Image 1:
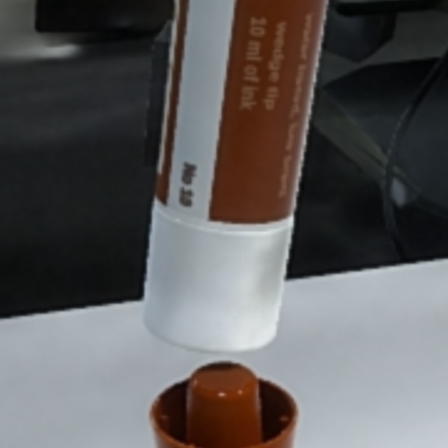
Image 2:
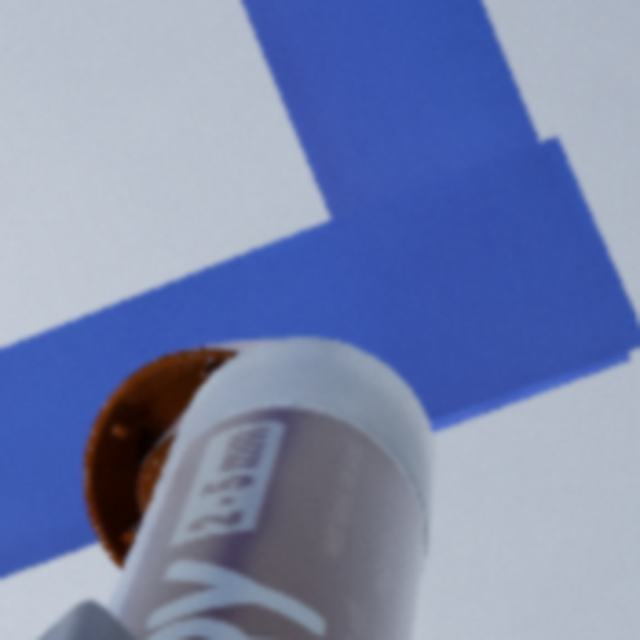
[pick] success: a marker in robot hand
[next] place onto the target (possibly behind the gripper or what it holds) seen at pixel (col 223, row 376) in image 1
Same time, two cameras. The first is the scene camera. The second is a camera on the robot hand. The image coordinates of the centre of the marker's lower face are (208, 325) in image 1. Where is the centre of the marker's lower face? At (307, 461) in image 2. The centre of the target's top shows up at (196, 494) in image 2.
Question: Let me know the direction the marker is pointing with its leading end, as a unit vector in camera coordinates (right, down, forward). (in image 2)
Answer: [0.10, -0.22, 0.97]

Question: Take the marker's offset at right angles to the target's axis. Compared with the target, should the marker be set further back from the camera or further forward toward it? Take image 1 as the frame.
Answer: Further forward

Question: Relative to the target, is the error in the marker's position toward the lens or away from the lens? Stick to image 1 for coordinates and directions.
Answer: Away from the lens

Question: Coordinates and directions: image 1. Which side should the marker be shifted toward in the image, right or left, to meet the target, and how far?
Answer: Right, 1.7 mm

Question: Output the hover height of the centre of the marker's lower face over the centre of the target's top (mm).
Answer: 2.6 mm

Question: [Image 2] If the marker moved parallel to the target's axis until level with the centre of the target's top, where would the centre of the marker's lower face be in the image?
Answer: (313, 455)

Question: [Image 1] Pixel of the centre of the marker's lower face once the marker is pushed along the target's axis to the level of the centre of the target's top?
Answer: (209, 342)

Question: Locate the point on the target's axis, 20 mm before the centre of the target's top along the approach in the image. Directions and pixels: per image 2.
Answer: (128, 549)

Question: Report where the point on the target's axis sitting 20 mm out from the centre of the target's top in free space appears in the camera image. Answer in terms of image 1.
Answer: (220, 231)

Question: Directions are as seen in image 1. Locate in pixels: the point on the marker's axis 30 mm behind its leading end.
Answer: (238, 100)

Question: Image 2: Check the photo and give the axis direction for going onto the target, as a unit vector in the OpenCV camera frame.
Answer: [0.21, -0.09, 0.97]

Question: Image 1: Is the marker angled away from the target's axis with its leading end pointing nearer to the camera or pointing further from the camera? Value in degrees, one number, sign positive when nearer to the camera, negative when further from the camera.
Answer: 5

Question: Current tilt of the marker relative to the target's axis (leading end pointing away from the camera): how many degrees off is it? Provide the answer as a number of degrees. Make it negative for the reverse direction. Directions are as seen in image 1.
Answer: -5

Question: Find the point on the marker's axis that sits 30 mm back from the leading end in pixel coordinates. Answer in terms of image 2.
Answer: (267, 609)

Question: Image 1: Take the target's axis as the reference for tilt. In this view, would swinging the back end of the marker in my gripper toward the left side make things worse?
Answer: No

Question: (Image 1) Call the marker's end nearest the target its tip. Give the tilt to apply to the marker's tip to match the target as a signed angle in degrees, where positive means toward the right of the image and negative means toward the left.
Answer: +8°
